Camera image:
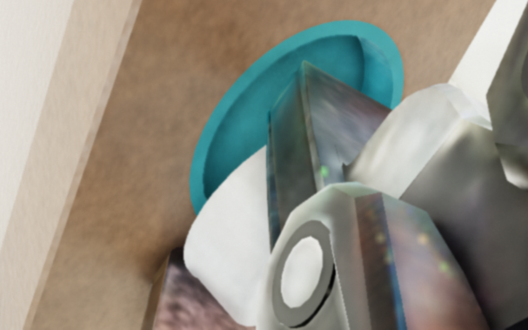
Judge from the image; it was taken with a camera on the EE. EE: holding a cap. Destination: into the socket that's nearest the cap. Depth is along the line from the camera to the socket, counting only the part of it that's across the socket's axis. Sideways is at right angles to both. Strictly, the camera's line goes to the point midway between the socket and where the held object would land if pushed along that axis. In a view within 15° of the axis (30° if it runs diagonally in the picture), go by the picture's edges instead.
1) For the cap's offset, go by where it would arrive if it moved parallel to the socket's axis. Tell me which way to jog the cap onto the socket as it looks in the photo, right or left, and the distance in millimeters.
Right, 9 millimeters
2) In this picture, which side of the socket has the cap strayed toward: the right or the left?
It has strayed toward the left.
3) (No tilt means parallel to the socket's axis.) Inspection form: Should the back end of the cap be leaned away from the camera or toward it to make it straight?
The back end should be leaned 12° toward the camera.
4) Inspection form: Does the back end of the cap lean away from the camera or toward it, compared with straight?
The back end leans 12° away from the camera.
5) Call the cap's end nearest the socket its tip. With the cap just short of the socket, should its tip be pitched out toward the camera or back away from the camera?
Back away from the camera
